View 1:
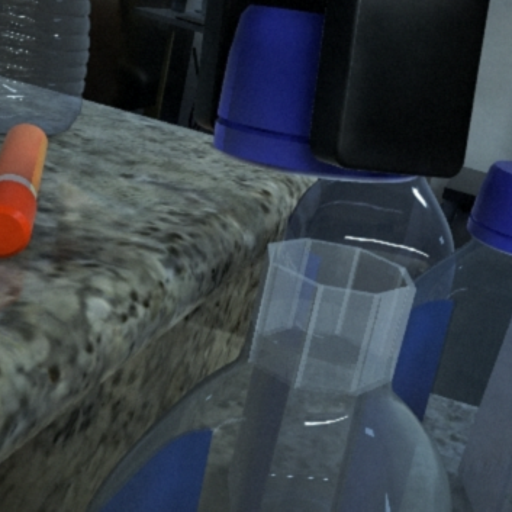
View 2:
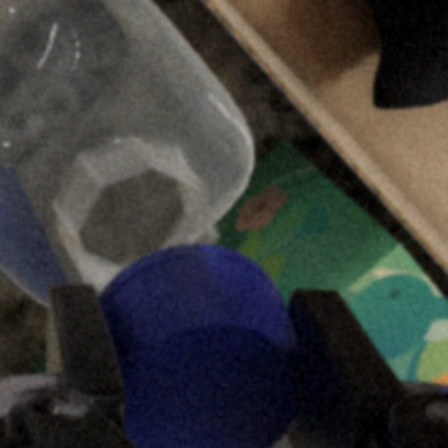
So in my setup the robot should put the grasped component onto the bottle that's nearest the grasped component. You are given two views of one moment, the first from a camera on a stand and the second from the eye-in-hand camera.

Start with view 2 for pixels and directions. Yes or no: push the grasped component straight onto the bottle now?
No. Swing the grasped component's back end 6° right and 3° up in the image, pivoting on its leading end. Shift the grasped component 2.6 mm left and 10.4 mm up in the image. Then push it straight on.
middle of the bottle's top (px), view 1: (341, 265)
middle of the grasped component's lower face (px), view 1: (320, 163)
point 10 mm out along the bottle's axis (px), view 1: (355, 208)
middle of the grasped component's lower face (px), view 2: (184, 333)
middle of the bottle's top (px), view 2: (144, 235)
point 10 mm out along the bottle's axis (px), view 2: (160, 255)
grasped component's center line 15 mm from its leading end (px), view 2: (201, 379)
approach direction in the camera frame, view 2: [-0.13, -0.41, 0.90]
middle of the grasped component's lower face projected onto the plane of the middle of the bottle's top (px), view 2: (156, 291)
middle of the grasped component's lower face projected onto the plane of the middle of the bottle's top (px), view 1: (294, 271)
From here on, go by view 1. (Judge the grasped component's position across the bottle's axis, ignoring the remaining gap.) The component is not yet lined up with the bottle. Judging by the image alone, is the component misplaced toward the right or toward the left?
Toward the left
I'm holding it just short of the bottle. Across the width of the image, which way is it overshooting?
To the left.
